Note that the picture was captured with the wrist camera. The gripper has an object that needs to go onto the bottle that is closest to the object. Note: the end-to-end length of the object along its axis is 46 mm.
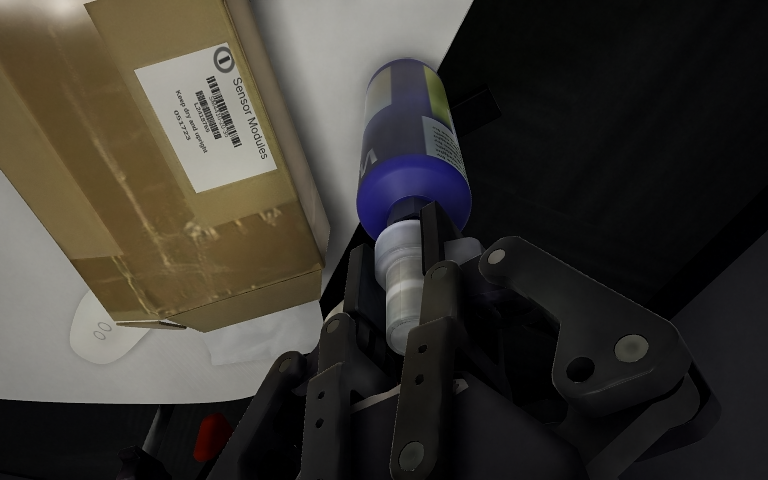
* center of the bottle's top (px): [415, 236]
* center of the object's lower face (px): [412, 249]
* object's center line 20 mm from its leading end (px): [413, 284]
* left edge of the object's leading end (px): [374, 251]
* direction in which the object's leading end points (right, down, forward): [0.01, -0.61, 0.79]
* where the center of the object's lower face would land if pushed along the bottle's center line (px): [411, 232]
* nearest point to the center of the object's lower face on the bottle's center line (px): [416, 253]
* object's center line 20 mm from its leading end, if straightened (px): [414, 283]
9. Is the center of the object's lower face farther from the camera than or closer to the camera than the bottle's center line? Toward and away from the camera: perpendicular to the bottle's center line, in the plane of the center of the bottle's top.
closer
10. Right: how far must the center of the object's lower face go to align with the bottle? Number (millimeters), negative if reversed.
2
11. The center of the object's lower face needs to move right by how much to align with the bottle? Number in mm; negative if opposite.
2
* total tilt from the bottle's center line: 1°
